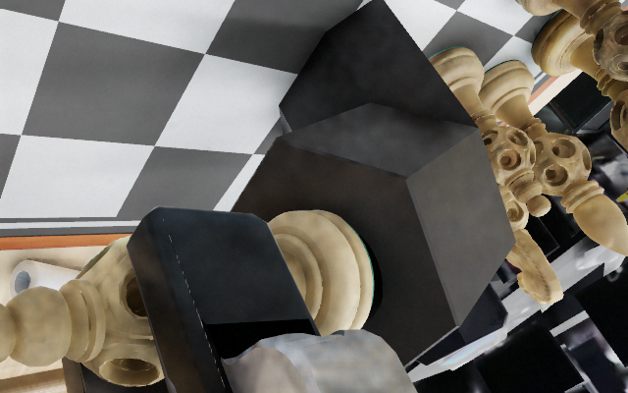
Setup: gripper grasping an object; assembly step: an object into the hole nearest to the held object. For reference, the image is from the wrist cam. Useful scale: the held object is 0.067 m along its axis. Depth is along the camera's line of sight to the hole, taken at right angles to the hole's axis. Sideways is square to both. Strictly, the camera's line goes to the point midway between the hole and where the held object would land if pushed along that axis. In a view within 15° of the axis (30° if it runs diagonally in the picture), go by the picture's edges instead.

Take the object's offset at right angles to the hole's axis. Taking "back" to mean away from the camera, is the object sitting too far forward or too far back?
too far forward
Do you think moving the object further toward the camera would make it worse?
Yes
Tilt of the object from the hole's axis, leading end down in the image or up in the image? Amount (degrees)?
down, 19 degrees
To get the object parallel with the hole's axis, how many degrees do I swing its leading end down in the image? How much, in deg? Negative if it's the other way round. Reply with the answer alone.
-19
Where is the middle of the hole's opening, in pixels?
(324, 270)
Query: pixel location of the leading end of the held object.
(323, 275)
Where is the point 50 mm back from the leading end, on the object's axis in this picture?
(91, 314)
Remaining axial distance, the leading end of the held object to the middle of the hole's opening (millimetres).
5.7 mm
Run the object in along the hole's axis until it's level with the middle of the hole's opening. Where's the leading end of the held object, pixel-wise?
(337, 264)
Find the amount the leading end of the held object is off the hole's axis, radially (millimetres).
4.1 mm
